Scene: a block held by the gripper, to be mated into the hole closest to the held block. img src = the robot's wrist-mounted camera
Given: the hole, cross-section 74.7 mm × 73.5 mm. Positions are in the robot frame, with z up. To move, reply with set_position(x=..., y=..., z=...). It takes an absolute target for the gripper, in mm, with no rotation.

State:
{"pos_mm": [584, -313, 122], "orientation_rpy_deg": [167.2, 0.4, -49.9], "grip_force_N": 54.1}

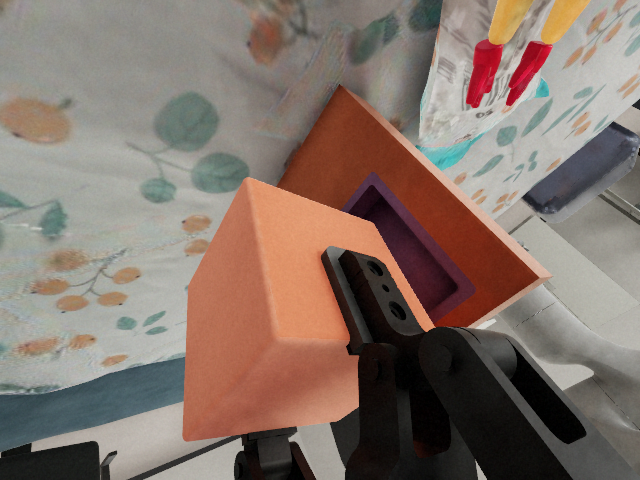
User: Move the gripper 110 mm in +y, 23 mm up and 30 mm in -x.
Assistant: set_position(x=554, y=-203, z=145)
